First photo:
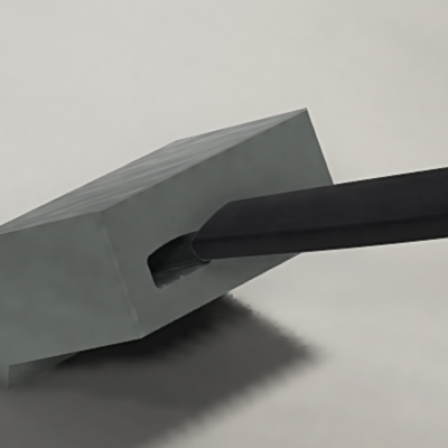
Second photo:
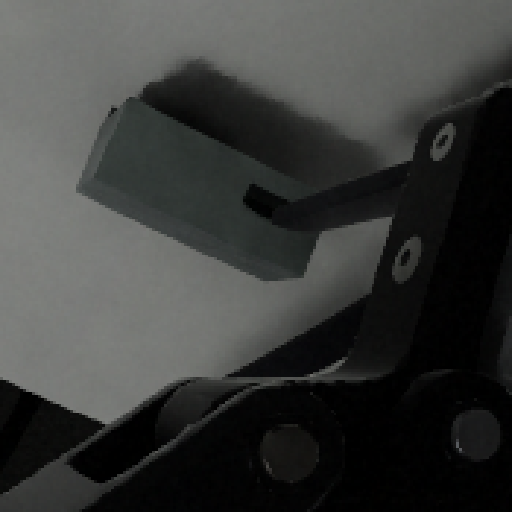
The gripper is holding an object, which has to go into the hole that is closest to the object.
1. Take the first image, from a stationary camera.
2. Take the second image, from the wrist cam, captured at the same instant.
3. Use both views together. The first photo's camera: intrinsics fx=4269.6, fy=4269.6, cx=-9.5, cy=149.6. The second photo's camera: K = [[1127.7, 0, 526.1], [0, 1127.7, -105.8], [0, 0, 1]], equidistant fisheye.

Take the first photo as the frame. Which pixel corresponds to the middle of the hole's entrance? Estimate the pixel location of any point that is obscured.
(178, 257)
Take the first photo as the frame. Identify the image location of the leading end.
(209, 230)
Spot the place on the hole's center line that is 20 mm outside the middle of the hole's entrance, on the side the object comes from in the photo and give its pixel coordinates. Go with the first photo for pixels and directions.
(289, 232)
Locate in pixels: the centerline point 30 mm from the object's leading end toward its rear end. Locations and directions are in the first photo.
(374, 209)
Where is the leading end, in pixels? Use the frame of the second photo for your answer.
(292, 222)
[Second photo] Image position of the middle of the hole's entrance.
(272, 206)
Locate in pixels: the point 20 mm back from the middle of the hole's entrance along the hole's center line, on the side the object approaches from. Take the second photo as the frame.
(305, 196)
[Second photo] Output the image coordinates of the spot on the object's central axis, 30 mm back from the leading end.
(364, 203)
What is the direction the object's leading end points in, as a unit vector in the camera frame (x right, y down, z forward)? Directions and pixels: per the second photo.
[-0.57, 0.35, 0.75]
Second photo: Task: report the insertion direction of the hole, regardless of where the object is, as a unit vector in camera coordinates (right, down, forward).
[-0.50, 0.34, 0.80]
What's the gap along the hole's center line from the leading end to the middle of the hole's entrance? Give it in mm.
9 mm
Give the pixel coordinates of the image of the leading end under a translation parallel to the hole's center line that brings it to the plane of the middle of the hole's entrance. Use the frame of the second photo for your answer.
(278, 226)
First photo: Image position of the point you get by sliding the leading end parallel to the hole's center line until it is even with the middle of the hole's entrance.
(159, 242)
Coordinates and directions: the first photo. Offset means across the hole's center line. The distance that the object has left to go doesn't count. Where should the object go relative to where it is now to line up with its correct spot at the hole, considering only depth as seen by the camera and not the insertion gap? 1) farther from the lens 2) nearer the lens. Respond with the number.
1
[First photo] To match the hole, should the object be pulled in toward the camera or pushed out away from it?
Pushed out
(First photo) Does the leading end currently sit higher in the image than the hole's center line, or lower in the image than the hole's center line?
higher
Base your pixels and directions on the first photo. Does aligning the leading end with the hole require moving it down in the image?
yes
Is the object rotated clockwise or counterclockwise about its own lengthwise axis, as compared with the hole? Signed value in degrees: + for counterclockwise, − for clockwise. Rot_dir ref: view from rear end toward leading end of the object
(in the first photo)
+16
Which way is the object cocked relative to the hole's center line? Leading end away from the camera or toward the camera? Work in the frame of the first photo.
away
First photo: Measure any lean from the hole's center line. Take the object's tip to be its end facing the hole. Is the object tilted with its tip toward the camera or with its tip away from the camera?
It's tilted 3° with its tip away from the camera.
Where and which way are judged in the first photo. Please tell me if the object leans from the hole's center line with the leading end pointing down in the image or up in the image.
up
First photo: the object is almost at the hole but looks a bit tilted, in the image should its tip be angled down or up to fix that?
its tip should be angled down.
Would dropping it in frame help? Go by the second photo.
No
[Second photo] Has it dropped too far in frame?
Yes
